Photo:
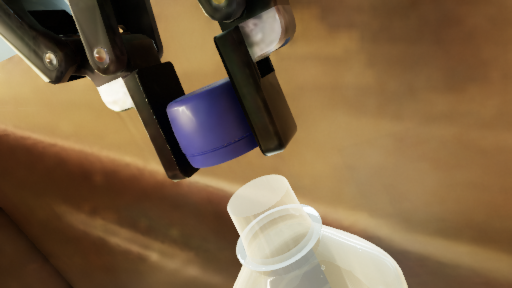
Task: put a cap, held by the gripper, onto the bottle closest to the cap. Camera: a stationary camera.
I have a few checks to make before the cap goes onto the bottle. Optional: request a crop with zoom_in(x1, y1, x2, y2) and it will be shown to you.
zoom_in(130, 30, 340, 240)
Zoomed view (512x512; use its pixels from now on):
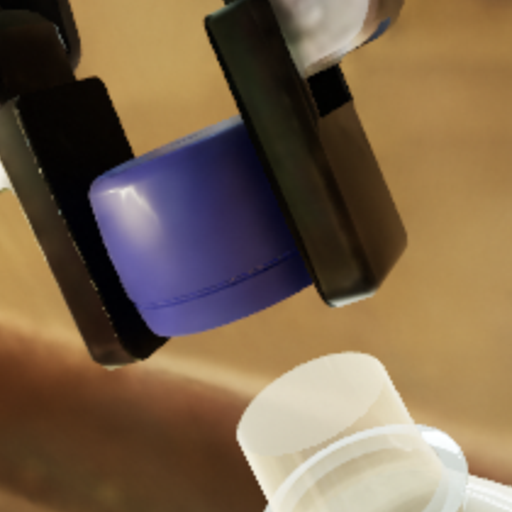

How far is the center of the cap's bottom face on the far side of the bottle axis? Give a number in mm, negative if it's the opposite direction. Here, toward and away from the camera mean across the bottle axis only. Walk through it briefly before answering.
Bottom at (250, 289), bottle at (309, 400)
Gap along the axis ≈ 18.5 mm
Pushed straight on, it lands at (306, 396)
Its miss has a component of 5.8 px farther from the camera
Scale that way ≈ 3.35 px/mm
Offset = 5.8 / 3.35 = 1.7 mm
Final answer: 1.7

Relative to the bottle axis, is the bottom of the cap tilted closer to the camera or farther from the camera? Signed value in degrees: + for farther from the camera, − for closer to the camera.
-9

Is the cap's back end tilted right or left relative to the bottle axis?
right

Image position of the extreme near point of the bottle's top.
(329, 438)

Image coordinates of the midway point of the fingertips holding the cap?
(255, 314)

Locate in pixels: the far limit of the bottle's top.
(292, 368)

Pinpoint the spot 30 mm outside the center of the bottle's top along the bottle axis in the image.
(215, 220)

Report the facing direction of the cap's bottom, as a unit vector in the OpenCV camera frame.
[0.38, 0.90, 0.22]

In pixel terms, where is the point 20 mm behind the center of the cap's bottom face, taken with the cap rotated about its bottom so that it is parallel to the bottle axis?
(183, 160)
